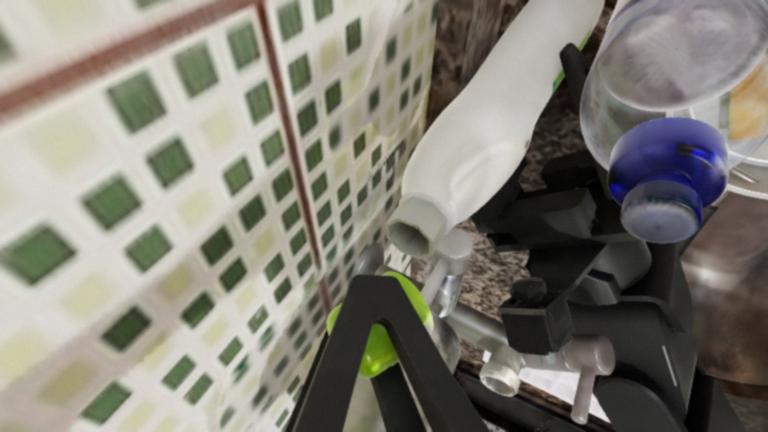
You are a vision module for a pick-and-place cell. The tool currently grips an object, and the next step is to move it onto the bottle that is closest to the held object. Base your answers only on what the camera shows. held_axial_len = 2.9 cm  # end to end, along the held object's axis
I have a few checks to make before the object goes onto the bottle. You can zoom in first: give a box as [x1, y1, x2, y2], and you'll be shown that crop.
[360, 200, 550, 390]
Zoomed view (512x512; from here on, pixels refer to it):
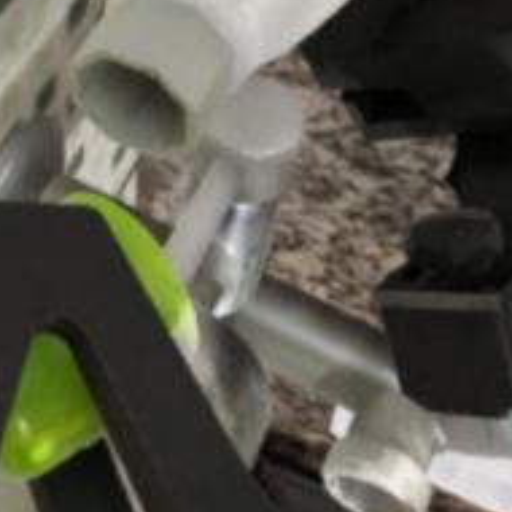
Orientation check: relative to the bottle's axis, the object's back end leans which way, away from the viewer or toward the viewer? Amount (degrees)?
toward, 2°
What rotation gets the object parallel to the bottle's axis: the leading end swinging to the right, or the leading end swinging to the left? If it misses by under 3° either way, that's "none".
left
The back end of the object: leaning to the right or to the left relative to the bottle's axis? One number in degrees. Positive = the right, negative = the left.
-22
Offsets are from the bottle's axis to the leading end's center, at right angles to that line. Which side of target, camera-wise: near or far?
Far.
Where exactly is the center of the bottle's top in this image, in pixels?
[130, 106]
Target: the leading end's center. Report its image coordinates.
[127, 278]
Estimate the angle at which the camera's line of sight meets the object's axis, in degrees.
63°
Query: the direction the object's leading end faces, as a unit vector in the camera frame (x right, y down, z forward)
[0.76, -0.40, 0.51]
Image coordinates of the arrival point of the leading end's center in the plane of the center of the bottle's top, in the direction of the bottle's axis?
[191, 168]
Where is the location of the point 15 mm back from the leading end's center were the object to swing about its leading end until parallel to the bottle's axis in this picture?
[71, 375]
